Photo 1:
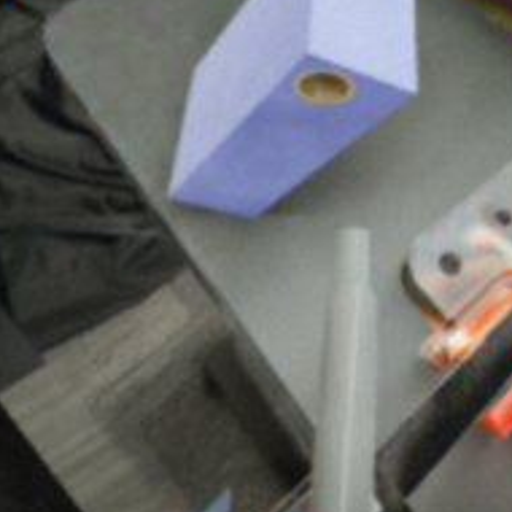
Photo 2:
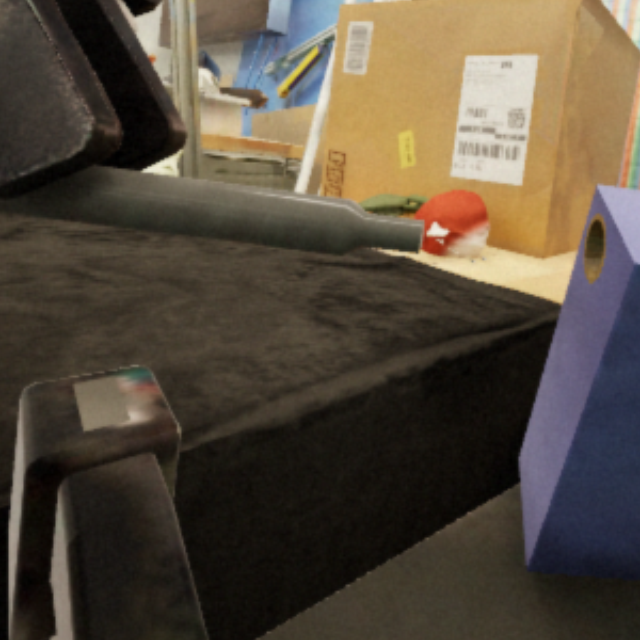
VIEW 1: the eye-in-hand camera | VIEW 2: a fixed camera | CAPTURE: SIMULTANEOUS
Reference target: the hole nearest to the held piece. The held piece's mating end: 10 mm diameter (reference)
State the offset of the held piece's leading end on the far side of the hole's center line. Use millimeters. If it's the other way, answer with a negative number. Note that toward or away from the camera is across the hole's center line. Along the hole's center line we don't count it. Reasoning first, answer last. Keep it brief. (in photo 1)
Photo 1: leading end at (354, 233), hole at (324, 87)
Photo 2: leading end at (422, 237), hole at (594, 248)
Let g be the gap along the axis, d the offset away from photo 1's camera, and s the offset to the right in photo 1
s ≈ 8.0 mm
In photo 1 it looks 29.0 mm out along the axis: 0.83 g + 0.55 d - 0.02 s = 29.0
In photo 2 it looks 2.0 mm across the axis (down is positive): 1.0 d + 0.03 s = 2.0
Solving: g = 34.0 mm, d = 1.8 mm
So: +1.8
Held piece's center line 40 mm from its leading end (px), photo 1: (343, 465)
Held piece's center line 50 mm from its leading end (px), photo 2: (130, 199)
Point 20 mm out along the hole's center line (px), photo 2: (495, 235)
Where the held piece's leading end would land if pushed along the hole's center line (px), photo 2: (606, 260)
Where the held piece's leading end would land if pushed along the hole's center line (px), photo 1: (358, 93)
